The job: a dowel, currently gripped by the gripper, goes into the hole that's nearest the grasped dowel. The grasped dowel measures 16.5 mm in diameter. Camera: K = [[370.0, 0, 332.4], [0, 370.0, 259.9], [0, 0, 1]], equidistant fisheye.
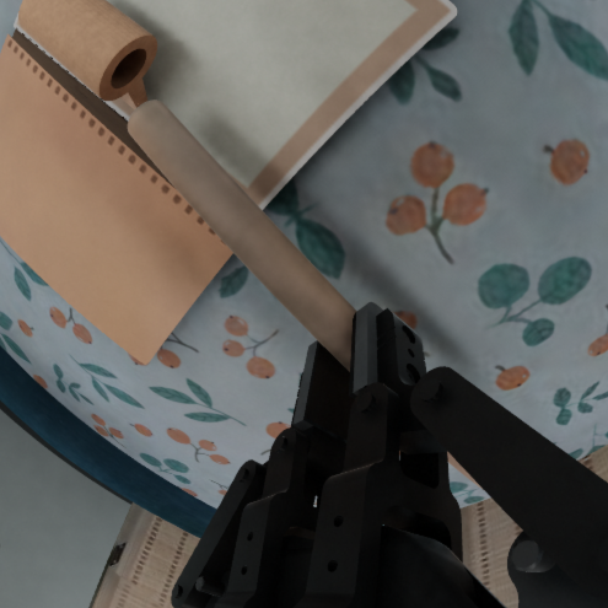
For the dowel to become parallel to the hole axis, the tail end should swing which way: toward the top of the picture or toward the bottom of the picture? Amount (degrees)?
up, 7°
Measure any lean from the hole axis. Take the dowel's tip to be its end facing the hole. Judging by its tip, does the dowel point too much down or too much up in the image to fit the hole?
up
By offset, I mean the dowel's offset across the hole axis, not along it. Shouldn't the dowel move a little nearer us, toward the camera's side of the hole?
No
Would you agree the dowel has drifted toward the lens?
Yes
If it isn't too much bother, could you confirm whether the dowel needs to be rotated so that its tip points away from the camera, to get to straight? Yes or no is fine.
No
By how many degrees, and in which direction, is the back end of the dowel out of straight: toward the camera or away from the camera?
9°, toward the camera
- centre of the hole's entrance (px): (129, 68)
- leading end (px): (140, 111)
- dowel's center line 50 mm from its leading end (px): (226, 208)
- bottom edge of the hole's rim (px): (113, 87)
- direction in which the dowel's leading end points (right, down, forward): [-0.68, -0.73, -0.10]
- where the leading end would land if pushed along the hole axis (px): (108, 84)
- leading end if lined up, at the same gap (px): (160, 94)
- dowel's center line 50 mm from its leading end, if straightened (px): (241, 196)
